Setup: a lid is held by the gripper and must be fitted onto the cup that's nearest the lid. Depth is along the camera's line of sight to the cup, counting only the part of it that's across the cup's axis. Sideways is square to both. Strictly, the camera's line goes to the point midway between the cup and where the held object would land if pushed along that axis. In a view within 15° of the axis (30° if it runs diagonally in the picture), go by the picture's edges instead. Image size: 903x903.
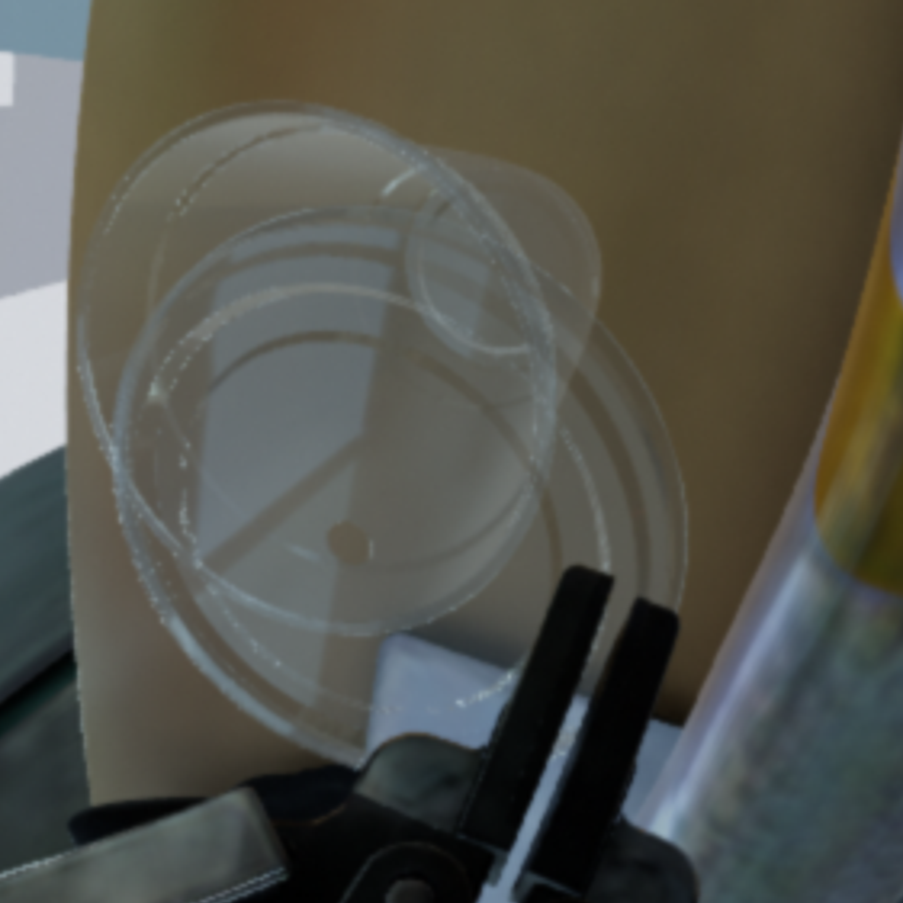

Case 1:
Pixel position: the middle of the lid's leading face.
(371, 521)
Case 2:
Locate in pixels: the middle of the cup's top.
(277, 389)
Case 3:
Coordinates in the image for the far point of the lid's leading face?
(196, 630)
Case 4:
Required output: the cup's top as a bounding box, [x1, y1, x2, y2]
[74, 100, 555, 635]
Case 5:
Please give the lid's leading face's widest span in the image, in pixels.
609 px
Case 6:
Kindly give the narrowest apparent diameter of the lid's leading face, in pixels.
505 px
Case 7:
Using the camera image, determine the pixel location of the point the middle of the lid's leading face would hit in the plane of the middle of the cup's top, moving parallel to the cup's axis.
(386, 507)
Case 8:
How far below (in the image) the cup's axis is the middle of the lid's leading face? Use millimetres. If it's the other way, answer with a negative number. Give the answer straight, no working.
25.4
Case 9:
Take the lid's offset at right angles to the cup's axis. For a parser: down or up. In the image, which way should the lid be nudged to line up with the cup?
up
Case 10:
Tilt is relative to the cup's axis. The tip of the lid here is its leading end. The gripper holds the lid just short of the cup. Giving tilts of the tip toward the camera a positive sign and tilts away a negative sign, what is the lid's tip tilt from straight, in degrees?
-2°
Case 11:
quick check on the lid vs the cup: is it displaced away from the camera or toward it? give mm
toward the camera, 3.8 mm
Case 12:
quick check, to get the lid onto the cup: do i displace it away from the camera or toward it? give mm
away from the camera, 3.8 mm
